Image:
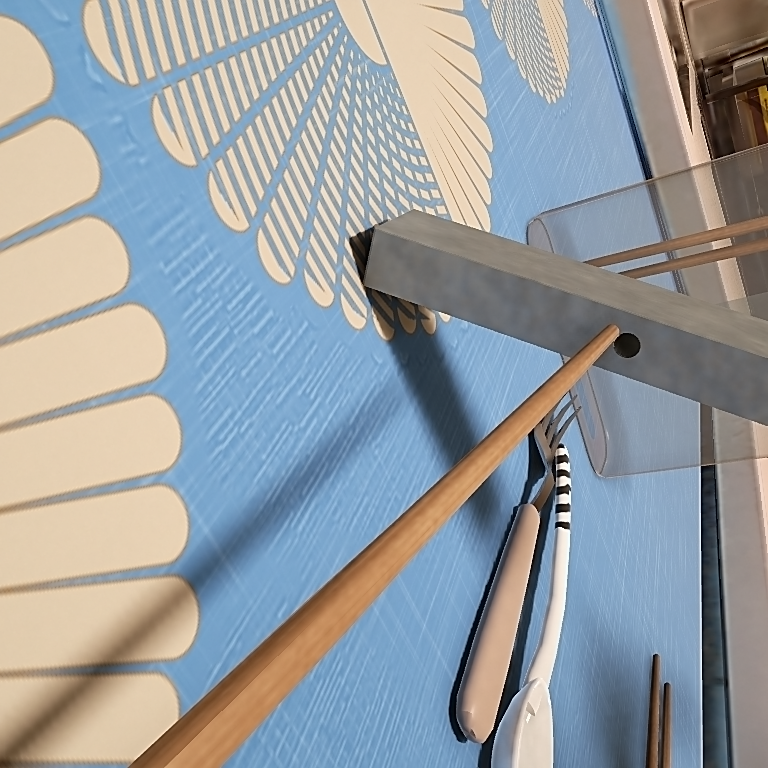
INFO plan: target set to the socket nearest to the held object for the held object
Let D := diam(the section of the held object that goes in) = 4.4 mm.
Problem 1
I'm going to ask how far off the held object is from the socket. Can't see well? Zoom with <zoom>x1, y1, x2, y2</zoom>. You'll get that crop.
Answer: <zoom>560, 260, 670, 370</zoom>
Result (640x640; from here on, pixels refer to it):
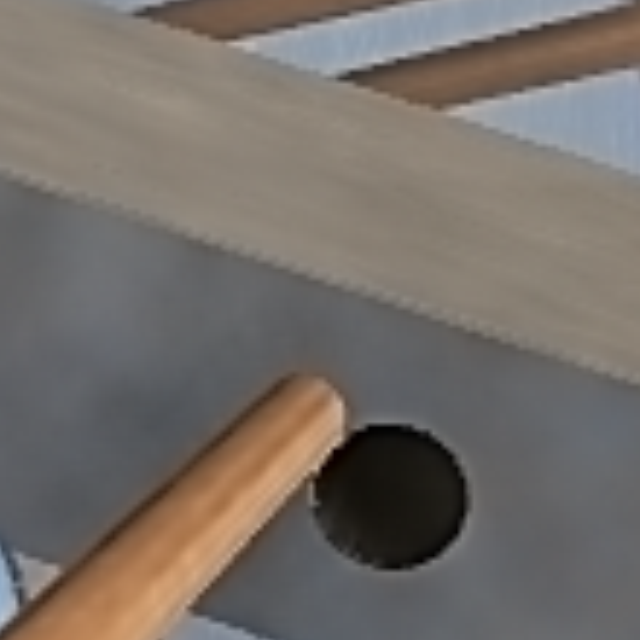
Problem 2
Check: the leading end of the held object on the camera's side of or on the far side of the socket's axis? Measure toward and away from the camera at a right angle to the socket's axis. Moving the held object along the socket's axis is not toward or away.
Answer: camera's side
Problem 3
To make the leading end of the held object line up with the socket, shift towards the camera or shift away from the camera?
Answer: away
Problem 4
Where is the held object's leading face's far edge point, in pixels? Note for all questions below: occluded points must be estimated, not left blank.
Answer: x=295, y=443
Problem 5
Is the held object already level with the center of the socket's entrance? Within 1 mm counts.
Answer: no
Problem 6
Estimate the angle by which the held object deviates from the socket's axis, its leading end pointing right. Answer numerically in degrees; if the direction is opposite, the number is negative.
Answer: 9.2
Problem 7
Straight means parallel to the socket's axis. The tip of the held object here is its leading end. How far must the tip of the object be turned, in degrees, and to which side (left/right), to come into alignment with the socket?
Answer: 9.2 degrees, left
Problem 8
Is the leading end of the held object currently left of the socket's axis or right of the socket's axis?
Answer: left
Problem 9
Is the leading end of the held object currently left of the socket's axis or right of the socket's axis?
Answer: left
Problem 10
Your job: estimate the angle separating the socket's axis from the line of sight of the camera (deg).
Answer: 19.0°
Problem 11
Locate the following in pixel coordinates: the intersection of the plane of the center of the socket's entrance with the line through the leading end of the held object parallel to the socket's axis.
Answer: x=323, y=379
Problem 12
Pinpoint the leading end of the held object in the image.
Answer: x=310, y=406
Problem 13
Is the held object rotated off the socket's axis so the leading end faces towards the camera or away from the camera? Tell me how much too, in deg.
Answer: towards, 6.6°
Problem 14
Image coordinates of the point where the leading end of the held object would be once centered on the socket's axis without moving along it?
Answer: x=377, y=527
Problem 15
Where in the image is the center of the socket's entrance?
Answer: x=389, y=497
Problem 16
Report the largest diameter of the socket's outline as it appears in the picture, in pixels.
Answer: 159 px
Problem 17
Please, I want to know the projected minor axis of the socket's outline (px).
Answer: 144 px
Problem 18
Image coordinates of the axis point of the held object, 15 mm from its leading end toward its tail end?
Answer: x=190, y=526
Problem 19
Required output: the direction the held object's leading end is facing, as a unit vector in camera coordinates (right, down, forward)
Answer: [0.54, -0.38, 0.76]
